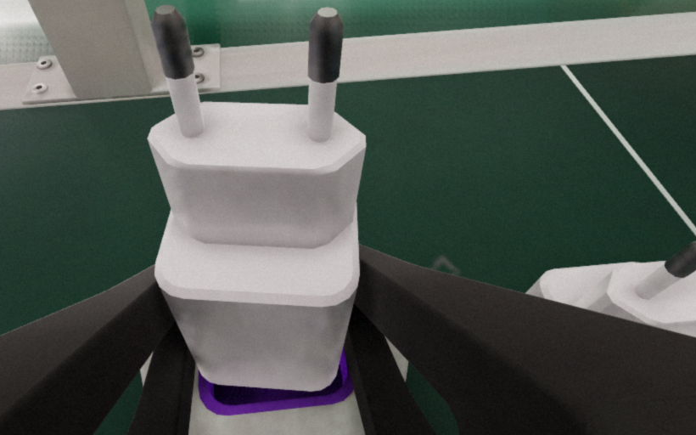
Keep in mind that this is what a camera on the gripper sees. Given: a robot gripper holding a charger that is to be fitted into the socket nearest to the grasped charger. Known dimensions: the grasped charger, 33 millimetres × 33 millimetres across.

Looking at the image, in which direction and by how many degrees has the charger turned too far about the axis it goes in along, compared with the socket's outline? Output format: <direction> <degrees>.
clockwise 10
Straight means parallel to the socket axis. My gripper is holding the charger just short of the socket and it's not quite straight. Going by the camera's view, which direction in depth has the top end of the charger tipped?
Away from the camera
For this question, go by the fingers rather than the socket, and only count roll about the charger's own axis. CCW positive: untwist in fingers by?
+9°
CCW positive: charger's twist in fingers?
-9°
